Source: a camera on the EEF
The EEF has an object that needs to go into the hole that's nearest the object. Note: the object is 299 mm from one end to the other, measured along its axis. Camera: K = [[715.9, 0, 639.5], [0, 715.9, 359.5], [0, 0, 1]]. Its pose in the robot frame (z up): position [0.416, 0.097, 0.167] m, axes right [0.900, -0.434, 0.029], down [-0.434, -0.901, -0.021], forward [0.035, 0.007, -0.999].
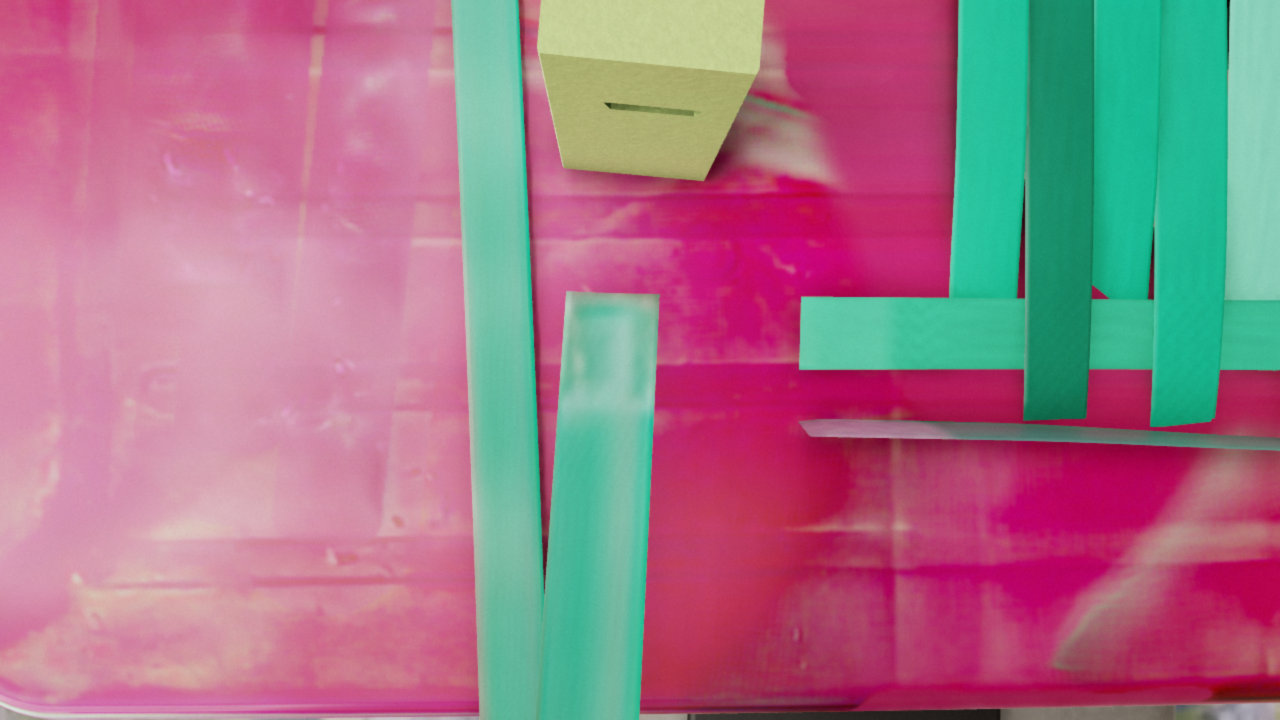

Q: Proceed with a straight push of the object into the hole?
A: Not yet. Tilt the object's rear end 9° away from the camera, pivoting on its leading end. Move the object 4.3 mm right and 6.2 mm away from the camera. Then guide it straight in.

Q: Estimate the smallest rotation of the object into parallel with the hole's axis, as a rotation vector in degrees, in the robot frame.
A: [8, -4, -1]

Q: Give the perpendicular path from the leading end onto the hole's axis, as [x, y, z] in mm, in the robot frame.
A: [3.7, -2.1, -6.2]
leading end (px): [613, 291]
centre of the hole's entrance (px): [652, 109]
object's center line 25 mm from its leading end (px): [603, 442]
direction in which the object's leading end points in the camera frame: [0.06, -0.98, 0.18]
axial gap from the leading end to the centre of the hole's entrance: 33.2 mm
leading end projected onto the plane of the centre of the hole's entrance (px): [629, 94]
